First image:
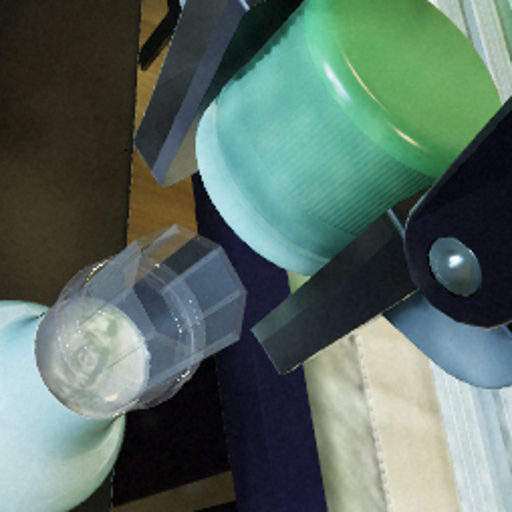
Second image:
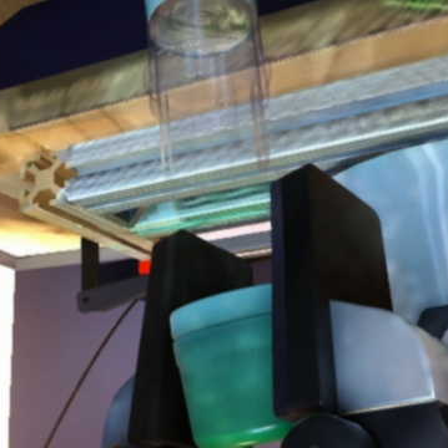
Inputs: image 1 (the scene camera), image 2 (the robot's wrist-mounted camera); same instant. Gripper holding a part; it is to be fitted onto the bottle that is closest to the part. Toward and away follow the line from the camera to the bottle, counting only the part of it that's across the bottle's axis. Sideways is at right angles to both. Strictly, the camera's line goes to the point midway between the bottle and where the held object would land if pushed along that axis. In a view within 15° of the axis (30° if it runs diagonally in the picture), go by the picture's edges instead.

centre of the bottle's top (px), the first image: (187,290)
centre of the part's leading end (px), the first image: (287,183)
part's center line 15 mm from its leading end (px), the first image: (378,99)
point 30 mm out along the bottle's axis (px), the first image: (329,190)
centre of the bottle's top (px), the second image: (216,168)
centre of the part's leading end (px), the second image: (246,300)
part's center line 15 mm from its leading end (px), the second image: (266,395)
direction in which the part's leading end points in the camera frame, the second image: [-0.20, -0.92, 0.34]
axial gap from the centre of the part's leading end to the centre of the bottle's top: 25.0 mm
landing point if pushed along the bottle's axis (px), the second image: (231,162)
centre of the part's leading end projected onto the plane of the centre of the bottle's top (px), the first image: (178,267)
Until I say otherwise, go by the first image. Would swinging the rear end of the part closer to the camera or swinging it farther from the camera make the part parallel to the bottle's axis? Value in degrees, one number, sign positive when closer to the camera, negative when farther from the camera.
5
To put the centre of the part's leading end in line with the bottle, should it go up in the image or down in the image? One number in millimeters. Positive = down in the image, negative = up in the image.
3.5
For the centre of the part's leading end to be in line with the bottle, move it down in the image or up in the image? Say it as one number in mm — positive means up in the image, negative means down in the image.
-3.5
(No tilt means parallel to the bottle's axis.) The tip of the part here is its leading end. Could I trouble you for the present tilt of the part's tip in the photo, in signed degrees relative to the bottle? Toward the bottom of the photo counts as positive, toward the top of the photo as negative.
+5°
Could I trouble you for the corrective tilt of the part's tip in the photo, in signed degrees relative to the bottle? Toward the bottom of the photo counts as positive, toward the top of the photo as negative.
-5°
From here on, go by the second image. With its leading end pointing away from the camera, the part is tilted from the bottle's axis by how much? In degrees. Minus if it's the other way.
1
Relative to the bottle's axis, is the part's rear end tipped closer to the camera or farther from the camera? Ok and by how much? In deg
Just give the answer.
1° closer
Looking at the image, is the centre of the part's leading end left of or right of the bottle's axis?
right
